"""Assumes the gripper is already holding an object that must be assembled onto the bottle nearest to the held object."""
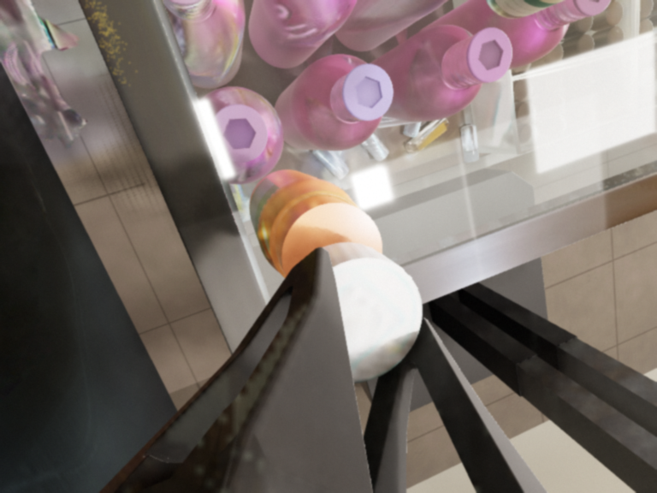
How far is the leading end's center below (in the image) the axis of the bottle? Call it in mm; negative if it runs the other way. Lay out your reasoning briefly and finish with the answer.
Leading end at (341,299), bottle at (333,254)
Gap along the axis ≈ 13.4 mm
Pushed straight on, it lands at (332,286)
Its miss has a component of 31.6 px down in the image
Scale that way ≈ 2.54 px/mm
Offset = 31.6 / 2.54 = 12.4 mm
Answer: 12.4
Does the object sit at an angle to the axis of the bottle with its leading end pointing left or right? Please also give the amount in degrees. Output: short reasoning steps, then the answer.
Leading end at (341,299)
10 mm back along its center line: (351,311)
If it were straight, that would be at (350,311)
The difference has a component of 0.5 px right
At about 2.97 px/mm, that's 0.5 / 2.97 = 0.2 mm
Its rear end leans asin(0.2 / 10) = 1° that way, so its leading end points left
Answer: 1° left
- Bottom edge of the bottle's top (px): (333,303)
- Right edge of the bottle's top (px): (382,251)
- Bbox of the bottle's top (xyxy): [281, 202, 382, 303]
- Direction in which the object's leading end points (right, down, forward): [-0.26, -0.25, 0.93]
